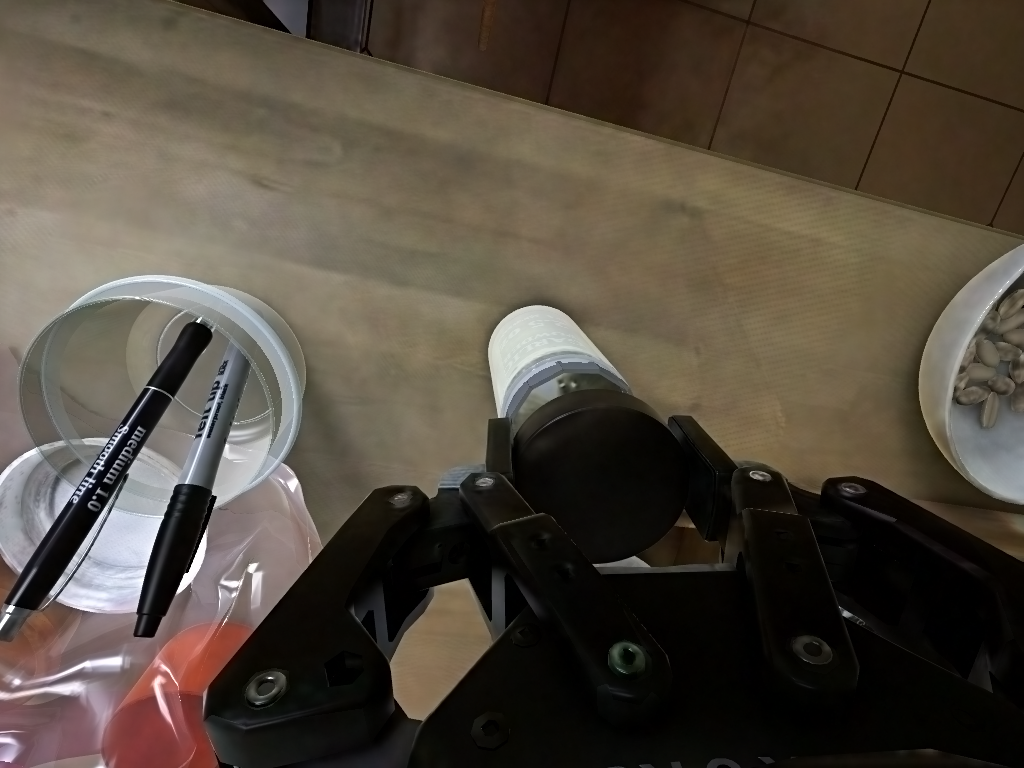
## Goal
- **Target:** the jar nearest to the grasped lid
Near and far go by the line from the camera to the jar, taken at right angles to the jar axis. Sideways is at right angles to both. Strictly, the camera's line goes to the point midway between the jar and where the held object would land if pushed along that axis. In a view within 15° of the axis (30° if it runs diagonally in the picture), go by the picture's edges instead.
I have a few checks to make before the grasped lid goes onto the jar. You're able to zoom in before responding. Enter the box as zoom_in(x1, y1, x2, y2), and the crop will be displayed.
zoom_in(450, 320, 720, 590)
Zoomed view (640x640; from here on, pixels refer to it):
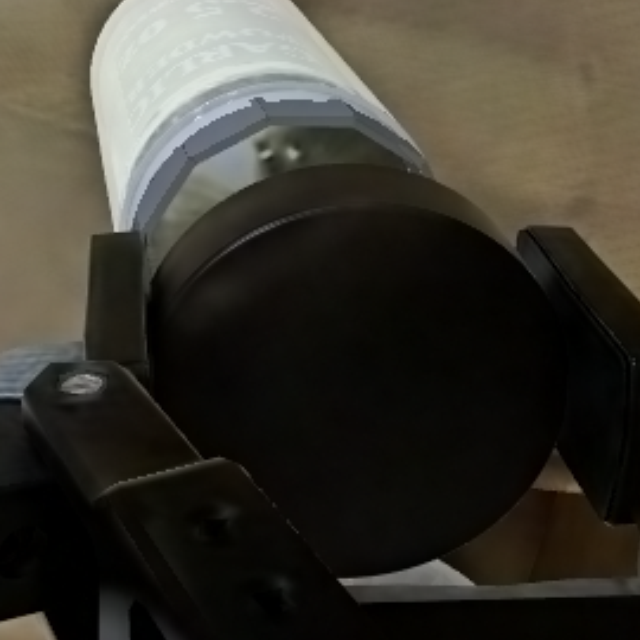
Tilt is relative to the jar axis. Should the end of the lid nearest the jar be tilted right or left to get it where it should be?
left
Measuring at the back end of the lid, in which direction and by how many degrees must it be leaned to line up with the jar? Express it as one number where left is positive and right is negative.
-4.2°
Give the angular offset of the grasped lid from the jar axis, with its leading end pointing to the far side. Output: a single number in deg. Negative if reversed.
-0.2
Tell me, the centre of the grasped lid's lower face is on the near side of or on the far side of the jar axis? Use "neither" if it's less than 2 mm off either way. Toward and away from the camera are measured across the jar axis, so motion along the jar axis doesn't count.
far side
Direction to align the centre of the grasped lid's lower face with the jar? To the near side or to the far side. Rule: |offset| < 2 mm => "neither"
near side
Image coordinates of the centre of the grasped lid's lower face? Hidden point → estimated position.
[336, 348]
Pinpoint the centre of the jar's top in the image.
[300, 271]
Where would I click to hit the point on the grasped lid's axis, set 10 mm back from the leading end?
[352, 388]
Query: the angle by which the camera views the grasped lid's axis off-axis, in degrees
30.7
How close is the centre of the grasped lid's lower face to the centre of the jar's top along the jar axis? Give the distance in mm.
15.6 mm
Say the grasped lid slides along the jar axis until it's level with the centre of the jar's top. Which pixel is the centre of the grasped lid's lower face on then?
[309, 298]
